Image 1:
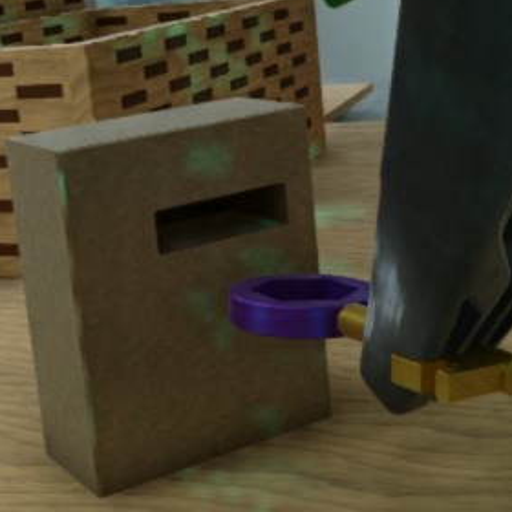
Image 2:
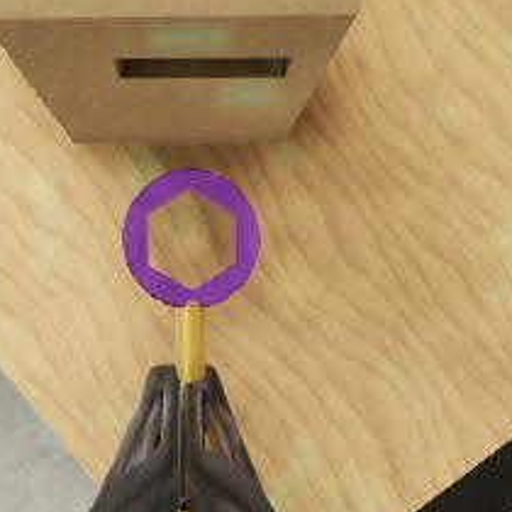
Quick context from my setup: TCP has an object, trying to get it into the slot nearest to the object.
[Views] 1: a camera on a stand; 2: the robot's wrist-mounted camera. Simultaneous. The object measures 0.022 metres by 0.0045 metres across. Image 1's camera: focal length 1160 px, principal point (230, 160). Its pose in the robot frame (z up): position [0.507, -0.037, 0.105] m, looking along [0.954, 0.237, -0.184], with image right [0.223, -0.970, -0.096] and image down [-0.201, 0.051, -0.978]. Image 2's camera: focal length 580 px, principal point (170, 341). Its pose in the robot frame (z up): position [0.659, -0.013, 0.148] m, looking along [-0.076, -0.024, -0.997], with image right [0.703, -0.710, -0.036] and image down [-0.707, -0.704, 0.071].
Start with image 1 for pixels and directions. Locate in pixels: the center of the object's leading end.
(263, 290)
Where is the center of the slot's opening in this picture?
(223, 217)
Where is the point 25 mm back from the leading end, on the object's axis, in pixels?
(365, 325)
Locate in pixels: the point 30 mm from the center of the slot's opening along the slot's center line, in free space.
(334, 249)
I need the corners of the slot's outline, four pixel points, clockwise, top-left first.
(153, 211), (284, 181), (288, 223), (158, 255)
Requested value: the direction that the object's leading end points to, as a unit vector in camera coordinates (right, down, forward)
[-0.53, -0.09, 0.85]
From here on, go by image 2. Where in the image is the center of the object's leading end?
(190, 171)
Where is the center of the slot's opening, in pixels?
(201, 68)
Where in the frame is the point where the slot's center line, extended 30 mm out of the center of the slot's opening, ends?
(200, 278)
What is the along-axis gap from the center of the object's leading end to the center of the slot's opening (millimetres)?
13
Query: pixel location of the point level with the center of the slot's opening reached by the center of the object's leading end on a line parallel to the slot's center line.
(191, 91)
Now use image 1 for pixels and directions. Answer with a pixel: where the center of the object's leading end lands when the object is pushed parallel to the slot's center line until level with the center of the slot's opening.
(220, 274)
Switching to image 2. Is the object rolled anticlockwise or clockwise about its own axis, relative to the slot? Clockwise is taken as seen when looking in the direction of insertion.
Clockwise
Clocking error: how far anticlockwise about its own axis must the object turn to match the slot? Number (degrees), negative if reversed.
7
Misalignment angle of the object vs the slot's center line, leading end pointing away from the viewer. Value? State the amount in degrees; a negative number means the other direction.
1
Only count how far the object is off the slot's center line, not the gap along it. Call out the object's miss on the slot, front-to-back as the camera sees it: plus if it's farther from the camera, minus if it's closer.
+9 mm
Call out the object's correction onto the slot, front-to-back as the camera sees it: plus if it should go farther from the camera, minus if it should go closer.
-9 mm
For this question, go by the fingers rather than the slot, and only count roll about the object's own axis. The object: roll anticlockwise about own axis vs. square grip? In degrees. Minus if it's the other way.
-7
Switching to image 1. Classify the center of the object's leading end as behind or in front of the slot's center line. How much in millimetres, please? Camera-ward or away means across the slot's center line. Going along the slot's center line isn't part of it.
3 mm behind
